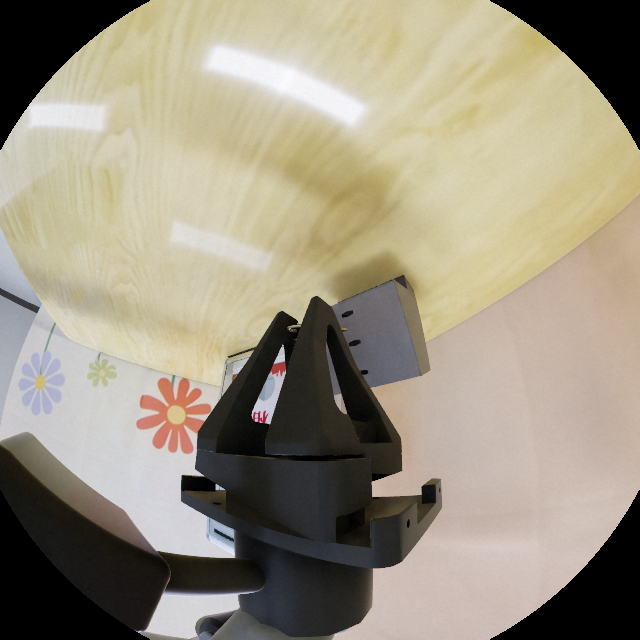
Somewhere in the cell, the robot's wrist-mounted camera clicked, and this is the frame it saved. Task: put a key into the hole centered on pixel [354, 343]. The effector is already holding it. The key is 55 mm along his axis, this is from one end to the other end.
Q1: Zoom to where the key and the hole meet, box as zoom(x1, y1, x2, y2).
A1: zoom(310, 270, 410, 370)
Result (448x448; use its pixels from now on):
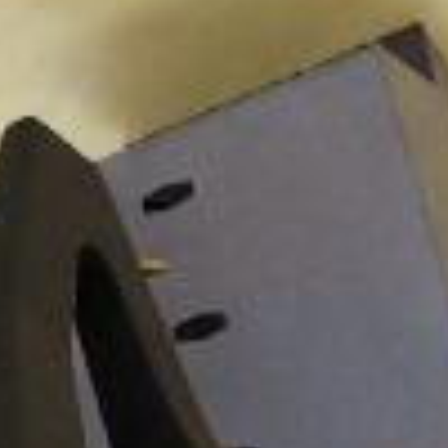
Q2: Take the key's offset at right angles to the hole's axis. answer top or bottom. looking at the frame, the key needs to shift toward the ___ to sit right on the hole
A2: bottom
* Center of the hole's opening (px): (199, 327)
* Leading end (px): (160, 269)
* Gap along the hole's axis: 19.7 mm
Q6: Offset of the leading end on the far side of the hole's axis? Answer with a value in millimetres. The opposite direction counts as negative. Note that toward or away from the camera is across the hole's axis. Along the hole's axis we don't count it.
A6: -3.3
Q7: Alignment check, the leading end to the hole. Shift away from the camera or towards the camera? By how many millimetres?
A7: 3.3 mm away
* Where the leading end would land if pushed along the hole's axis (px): (220, 274)
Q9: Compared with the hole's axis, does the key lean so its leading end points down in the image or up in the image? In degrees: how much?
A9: Can't tell exactly from this view: probably between 33° up and 4° down. I'd look again from closer, or from another side.
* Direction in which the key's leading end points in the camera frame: [0.57, 0.03, 0.82]
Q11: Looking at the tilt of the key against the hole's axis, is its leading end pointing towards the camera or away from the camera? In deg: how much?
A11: Unclear from this view: probably between 5° towards and 37° away. I'd look again from closer, or from another side.
